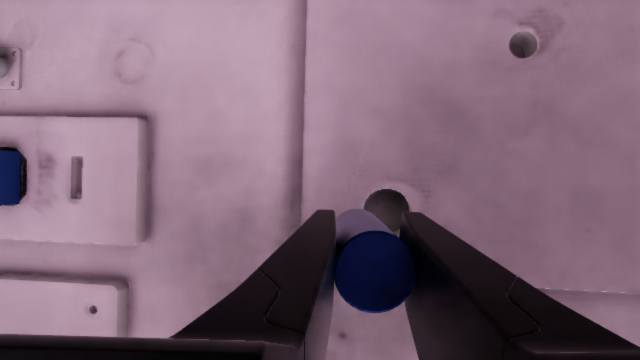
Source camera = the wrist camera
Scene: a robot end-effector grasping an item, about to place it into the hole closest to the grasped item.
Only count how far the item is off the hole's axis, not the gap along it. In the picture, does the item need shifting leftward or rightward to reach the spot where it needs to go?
It needs shifting rightward.
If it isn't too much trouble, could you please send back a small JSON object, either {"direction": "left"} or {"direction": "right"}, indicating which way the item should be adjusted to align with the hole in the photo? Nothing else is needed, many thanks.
{"direction": "right"}
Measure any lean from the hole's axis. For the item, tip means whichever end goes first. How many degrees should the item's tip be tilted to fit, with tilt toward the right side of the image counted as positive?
6.8°
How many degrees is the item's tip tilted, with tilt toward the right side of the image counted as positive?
-6.8°
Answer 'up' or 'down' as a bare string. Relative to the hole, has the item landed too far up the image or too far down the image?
down
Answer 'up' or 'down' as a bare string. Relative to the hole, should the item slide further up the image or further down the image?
up
